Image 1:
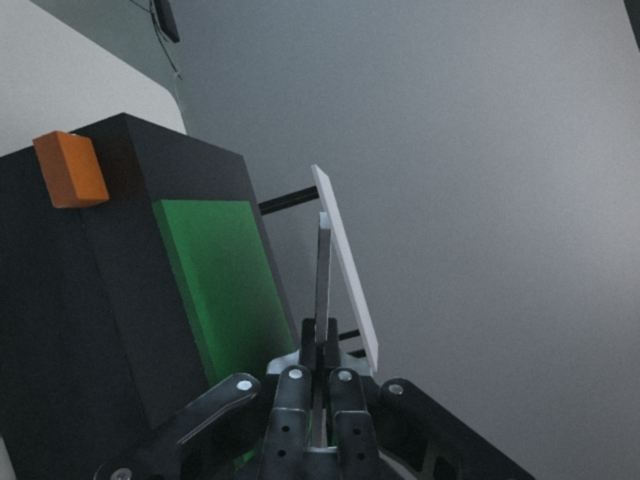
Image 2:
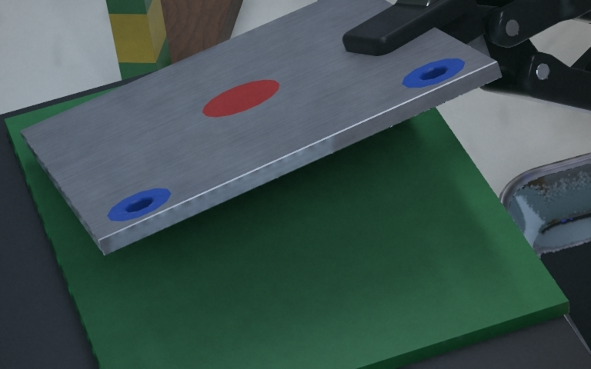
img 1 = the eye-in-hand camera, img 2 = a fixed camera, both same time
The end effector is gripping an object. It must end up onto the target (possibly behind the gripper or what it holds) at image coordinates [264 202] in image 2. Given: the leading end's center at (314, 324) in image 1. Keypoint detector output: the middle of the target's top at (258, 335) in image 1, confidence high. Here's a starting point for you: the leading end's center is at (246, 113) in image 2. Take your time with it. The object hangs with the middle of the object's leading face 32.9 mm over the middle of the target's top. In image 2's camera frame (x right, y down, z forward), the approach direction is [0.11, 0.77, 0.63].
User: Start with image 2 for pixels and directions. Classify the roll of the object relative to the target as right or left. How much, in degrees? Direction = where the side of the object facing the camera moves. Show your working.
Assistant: Across its leading end, its midline runs from (61, 195) to (425, 33)
Matched to the target, that would run from (59, 192) to (429, 36)
So it's rolled about 3° right
Final answer: 3 degrees right

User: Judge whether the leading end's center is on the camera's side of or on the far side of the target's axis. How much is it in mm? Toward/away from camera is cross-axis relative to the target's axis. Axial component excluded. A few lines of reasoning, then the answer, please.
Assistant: Image 2: leading end at (246, 113), target at (264, 202)
Image 1: leading end at (314, 324), target at (258, 335)
Let g be the gap along the axis, d the offset away from image 2's camera, and s the offset to the right in image 2
s ≈ -1.3 mm
In image 2 it looks 27.1 mm out along the axis: 0.78 g + 0.63 d = 27.1
In image 1 it looks 2.5 mm across the axis (down is positive): 1.0 d - 0.01 s = 2.5
Solving: g = 32.7 mm, d = 2.5 mm
Final answer: 2.5 mm to the far side

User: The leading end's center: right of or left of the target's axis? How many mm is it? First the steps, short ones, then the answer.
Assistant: Leading end at (246, 113), target at (264, 202)
Gap along the axis ≈ 32.9 mm
Pushed straight on, it lands at (259, 198)
Its miss has a component of 4.3 px left
Scale that way ≈ 3.26 px/mm
Offset = 4.3 / 3.26 = 1.3 mm
Final answer: 1.3 mm left

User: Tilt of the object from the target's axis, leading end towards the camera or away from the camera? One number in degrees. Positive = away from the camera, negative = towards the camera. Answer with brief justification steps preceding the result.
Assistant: If it were straight, the object would be seen about 53° from end-on
It's seen about 71° from end-on
Its back end leans 71 - 53 = 18° away from the camera, so its leading end points towards the camera
Final answer: -18

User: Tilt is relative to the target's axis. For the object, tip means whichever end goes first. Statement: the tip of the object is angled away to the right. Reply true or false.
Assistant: true

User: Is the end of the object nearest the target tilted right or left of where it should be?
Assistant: right
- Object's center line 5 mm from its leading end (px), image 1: (323, 325)
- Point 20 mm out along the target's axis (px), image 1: (291, 326)
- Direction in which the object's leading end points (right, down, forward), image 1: [-1.00, -0.04, -0.01]
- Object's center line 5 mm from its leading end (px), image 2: (240, 98)
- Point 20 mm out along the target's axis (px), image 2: (256, 151)
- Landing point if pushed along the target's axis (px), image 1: (260, 339)
